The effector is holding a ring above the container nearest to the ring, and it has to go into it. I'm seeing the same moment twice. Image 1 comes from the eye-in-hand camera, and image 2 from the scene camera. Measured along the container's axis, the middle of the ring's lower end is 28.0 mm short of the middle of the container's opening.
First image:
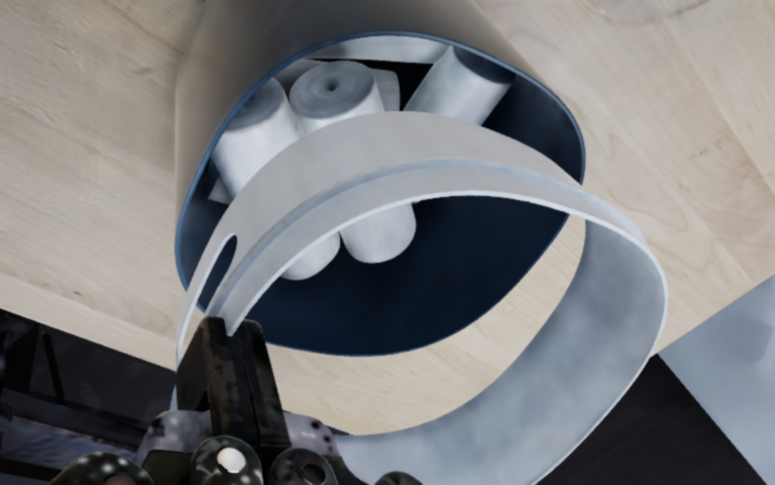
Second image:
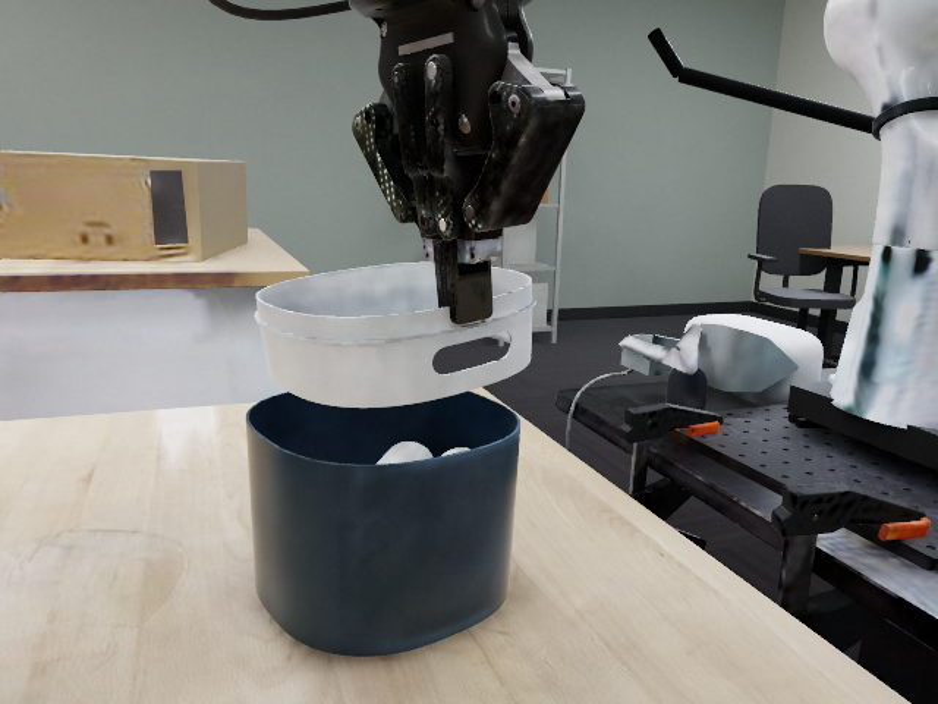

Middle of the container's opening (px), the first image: [387, 225]
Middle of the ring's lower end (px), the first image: [393, 303]
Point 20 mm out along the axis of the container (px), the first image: [402, 266]
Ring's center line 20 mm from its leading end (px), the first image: [413, 347]
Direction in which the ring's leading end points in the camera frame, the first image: [-0.30, -0.59, 0.75]
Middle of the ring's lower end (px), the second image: [400, 362]
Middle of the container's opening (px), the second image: [384, 415]
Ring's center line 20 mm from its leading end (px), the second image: [396, 324]
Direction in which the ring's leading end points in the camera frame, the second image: [0.05, 0.96, 0.28]
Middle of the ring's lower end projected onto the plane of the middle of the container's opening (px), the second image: [399, 413]
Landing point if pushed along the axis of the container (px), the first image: [372, 244]
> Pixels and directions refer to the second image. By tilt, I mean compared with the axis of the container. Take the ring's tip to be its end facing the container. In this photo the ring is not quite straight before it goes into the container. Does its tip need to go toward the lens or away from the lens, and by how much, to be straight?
Toward the lens, 2.5°
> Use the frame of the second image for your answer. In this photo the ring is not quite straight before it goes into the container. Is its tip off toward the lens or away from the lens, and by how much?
Away from the lens, 2.5°
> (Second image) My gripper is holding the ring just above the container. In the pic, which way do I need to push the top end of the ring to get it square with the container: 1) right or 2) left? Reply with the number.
1
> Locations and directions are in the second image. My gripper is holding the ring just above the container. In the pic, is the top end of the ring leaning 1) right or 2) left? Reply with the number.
2
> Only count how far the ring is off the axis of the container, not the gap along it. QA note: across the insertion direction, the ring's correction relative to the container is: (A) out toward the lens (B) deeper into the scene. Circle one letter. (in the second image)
A
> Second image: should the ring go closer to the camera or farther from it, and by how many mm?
closer to the camera, 4.3 mm
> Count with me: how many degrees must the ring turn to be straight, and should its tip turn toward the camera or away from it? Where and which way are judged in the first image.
3.7 degrees, toward the camera.
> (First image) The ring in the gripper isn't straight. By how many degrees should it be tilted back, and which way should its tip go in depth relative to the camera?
3.7°, tip toward the camera
